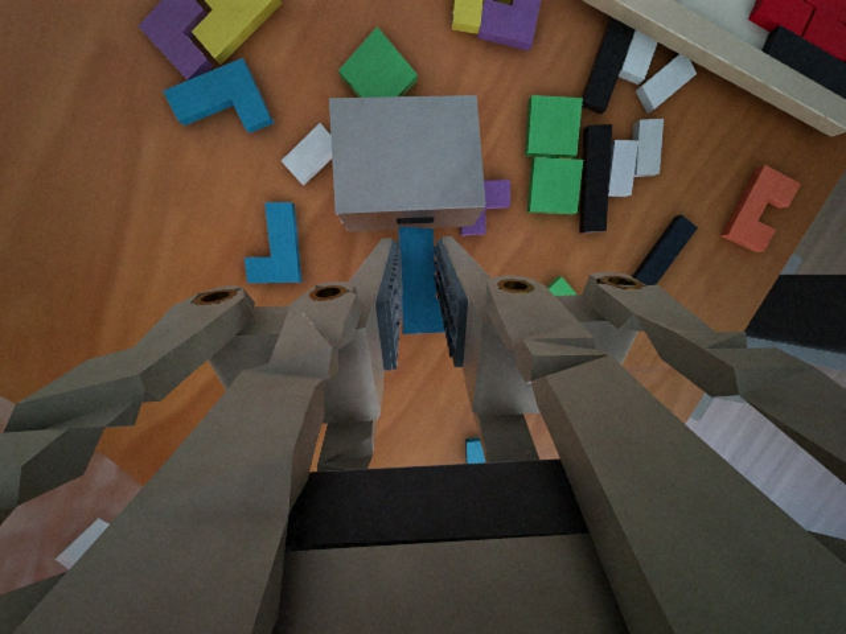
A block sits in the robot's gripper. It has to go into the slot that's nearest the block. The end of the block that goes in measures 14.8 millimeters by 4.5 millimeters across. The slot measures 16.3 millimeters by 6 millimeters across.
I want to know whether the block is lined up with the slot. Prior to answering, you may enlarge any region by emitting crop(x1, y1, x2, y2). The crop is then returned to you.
crop(340, 190, 500, 350)
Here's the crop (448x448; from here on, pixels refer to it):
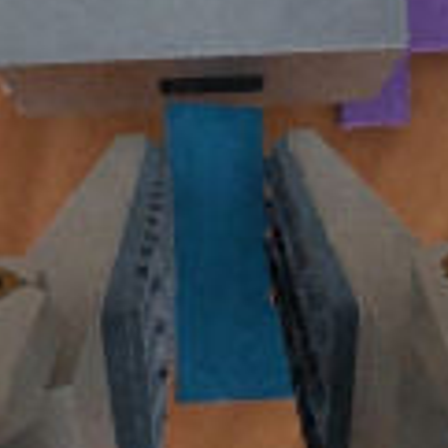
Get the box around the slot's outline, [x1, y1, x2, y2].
[158, 74, 266, 96]
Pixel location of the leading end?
[212, 109]
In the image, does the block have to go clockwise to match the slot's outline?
No.
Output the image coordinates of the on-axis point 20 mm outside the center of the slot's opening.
[221, 213]
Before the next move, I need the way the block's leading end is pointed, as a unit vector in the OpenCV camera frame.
[-0.04, -1.00, 0.05]
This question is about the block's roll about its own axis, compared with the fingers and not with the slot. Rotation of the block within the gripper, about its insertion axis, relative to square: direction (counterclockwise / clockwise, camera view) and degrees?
clockwise, 15.5°
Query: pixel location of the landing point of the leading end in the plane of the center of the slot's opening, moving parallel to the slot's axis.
[210, 84]
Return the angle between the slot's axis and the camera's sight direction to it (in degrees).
66.4°
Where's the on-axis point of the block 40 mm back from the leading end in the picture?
[223, 370]
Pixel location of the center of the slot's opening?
[212, 85]
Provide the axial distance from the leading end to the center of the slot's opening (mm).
3.9 mm
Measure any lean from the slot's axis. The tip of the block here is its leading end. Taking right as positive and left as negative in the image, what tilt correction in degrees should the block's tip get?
-1.6°
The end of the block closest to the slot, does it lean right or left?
It leans right.
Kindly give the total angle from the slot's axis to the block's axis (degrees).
1.6°
